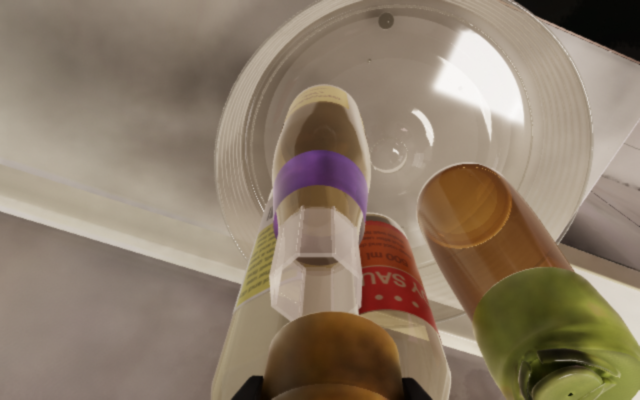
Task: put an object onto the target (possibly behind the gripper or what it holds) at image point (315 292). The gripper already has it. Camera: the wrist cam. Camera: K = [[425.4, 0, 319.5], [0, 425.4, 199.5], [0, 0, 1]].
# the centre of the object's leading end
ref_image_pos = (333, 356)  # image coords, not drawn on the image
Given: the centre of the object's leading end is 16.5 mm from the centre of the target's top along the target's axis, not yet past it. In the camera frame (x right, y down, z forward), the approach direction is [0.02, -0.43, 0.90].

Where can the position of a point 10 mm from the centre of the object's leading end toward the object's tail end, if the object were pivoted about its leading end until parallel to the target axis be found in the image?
(333, 388)

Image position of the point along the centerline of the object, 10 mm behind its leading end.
(332, 390)

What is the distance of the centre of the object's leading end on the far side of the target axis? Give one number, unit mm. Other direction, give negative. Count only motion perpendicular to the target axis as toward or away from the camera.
8.1

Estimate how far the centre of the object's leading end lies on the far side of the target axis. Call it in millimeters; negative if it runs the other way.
8.1

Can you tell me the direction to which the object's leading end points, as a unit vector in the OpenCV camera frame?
[0.04, -0.51, 0.86]

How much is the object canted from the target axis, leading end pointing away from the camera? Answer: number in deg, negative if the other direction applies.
-5.1

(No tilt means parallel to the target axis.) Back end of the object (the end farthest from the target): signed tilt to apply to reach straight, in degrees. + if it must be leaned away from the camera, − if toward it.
-5.1°

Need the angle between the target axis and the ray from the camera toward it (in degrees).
37.5 degrees

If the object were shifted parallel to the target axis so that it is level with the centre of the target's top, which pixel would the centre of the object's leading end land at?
(332, 314)

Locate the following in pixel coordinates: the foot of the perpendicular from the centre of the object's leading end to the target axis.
(313, 332)

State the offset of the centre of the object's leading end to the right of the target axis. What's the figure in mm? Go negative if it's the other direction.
5.1

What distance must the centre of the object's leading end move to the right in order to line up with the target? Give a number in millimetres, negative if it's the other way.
-5.1
